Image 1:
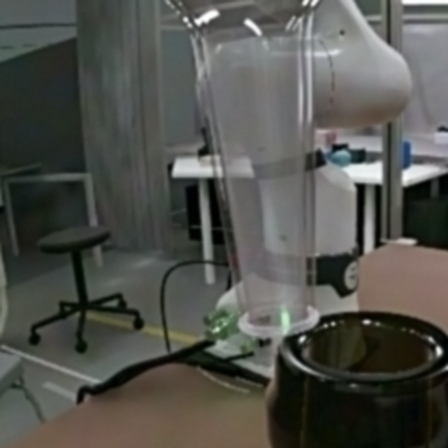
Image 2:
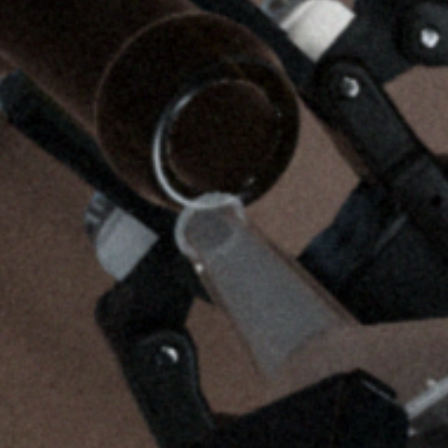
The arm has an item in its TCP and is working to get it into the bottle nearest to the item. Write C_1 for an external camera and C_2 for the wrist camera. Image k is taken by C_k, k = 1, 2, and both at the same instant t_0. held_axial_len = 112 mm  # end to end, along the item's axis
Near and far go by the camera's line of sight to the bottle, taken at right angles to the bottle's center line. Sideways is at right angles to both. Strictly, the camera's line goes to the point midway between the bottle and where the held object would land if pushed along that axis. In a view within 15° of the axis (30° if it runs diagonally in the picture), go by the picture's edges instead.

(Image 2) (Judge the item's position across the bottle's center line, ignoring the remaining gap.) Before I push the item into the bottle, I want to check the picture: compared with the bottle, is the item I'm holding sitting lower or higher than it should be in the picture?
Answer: lower
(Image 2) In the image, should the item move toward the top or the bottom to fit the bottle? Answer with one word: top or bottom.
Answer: top
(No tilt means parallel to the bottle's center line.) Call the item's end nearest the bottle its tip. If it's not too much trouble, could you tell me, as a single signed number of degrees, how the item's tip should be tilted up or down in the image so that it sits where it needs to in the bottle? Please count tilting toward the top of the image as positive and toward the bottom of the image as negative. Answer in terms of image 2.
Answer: -4°
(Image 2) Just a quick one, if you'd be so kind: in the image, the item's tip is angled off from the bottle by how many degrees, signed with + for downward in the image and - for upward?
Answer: -4°
